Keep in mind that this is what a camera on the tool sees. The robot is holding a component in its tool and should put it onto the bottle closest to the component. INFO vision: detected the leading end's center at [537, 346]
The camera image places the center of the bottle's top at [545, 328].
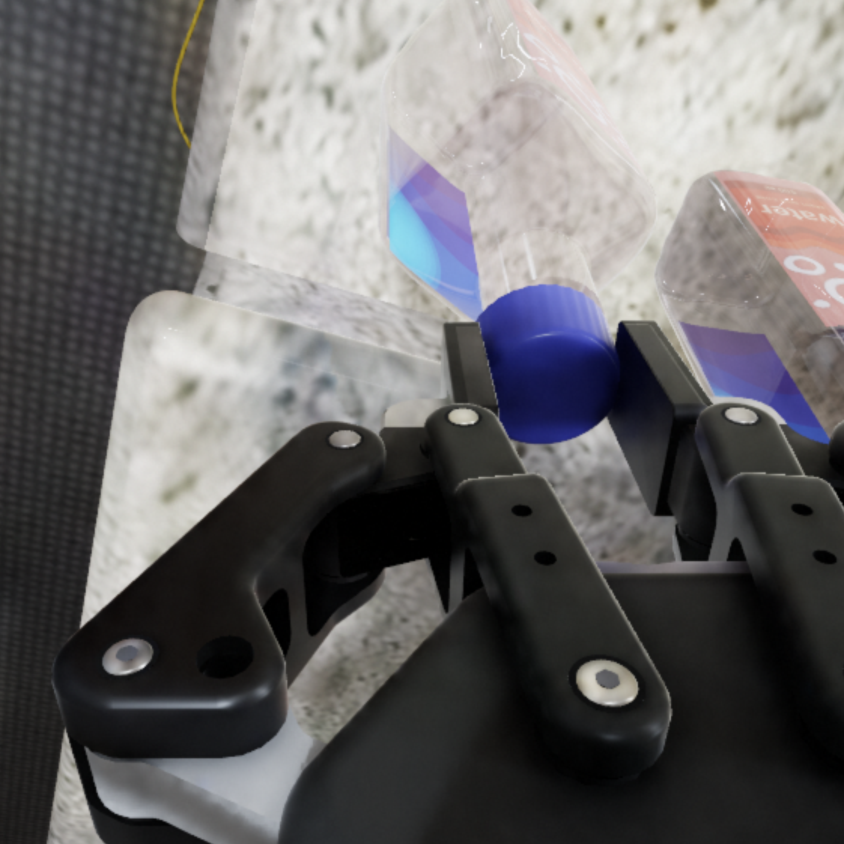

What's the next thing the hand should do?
Shift the component 2.4 mm right and 2.1 mm closer to the camera. Then guide it straight on.
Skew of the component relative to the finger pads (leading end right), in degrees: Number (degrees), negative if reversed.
0
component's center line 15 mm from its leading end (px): [547, 387]
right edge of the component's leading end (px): [609, 327]
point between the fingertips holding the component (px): [545, 366]
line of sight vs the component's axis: 36°
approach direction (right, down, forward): [0.00, -0.64, 0.77]
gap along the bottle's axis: 2.8 mm
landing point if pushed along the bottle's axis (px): [536, 338]
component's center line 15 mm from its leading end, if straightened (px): [547, 387]
